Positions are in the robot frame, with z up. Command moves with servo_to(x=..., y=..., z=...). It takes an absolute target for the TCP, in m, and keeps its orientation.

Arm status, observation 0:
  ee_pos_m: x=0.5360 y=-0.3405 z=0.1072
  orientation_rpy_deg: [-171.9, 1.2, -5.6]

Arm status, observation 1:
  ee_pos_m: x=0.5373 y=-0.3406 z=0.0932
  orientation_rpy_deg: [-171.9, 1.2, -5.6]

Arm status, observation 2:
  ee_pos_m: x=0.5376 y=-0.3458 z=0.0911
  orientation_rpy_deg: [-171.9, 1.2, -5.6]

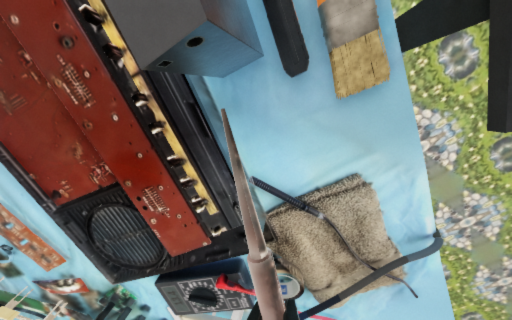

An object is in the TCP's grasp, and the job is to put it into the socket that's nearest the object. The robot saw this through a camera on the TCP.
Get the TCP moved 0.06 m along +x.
servo_to(x=0.5976, y=-0.3458, z=0.0911)
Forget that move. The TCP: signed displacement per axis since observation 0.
x=0.0016 y=-0.0053 z=-0.0161
